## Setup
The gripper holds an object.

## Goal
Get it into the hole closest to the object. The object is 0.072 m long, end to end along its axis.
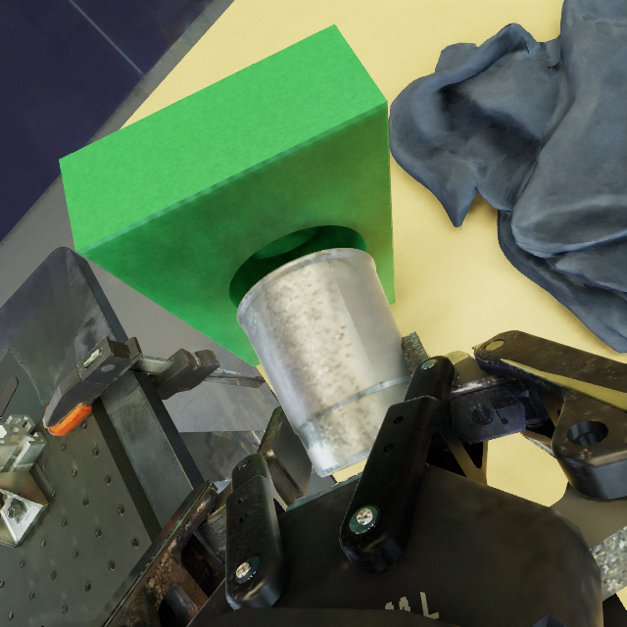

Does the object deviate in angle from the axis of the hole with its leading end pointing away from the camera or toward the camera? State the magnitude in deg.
toward, 1°

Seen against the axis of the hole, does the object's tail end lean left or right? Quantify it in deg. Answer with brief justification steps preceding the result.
Leading end at (307, 294)
50 mm back along its center line: (355, 399)
If it were straight, that would be at (353, 399)
The difference has a component of 1.6 px right
At about 2.54 px/mm, that's 1.6 / 2.54 = 0.6 mm
Its tail end leans asin(0.6 / 50) = 1° that way, so its leading end points left
=> right, 1°

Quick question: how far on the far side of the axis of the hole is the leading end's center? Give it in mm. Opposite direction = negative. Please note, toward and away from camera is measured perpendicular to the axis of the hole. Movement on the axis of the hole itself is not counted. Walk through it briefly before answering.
Leading end at (307, 294), hole at (300, 276)
Gap along the axis ≈ 12.3 mm
Pushed straight in, it lands at (297, 271)
Its miss has a component of 5.0 px toward the camera
Scale that way ≈ 1.06 px/mm
Offset = 5.0 / 1.06 = 4.7 mm
=> -4.7
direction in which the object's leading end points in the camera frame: [-0.38, -0.85, 0.37]
